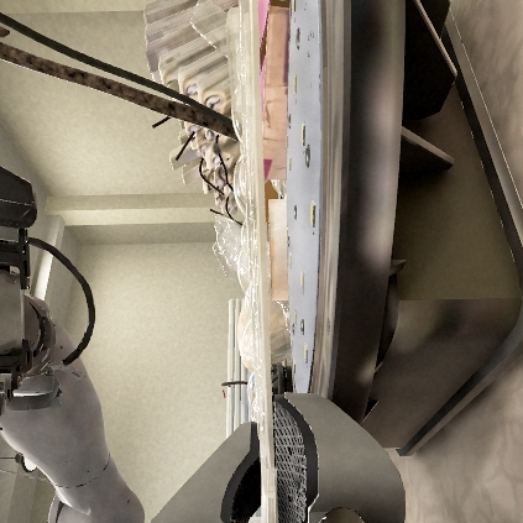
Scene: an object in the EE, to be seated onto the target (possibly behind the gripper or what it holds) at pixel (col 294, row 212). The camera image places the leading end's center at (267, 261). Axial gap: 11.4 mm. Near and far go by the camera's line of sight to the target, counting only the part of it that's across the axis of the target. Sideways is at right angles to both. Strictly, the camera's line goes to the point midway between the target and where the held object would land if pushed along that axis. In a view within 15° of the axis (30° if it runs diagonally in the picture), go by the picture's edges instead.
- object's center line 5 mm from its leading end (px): (255, 261)
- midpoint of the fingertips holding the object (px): (268, 425)
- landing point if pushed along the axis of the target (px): (293, 260)
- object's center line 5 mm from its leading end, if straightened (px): (255, 261)
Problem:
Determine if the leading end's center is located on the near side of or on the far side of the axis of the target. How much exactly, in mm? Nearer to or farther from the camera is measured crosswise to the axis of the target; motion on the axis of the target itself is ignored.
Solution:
Hard to tell from this view: probably between 2.0 mm to the near side and 22.0 mm to the far side. I'd look again from closer, or from another side.
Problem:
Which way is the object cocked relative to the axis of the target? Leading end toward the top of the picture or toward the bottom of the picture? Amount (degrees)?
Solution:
up, 1°
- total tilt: 1°
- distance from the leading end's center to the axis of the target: 20.5 mm
